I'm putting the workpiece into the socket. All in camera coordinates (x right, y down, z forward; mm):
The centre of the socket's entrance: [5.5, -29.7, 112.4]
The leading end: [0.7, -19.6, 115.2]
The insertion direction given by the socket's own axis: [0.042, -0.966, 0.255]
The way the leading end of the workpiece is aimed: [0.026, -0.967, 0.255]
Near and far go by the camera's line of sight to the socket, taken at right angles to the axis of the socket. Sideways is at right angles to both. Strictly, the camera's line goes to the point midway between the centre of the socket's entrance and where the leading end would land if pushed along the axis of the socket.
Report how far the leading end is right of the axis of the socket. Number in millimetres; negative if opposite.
-4.5
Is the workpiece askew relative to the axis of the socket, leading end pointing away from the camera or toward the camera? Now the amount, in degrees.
0°
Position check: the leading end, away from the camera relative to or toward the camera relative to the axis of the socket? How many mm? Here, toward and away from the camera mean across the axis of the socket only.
5.2 mm away
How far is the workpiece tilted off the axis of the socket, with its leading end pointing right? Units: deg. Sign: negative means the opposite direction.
-1
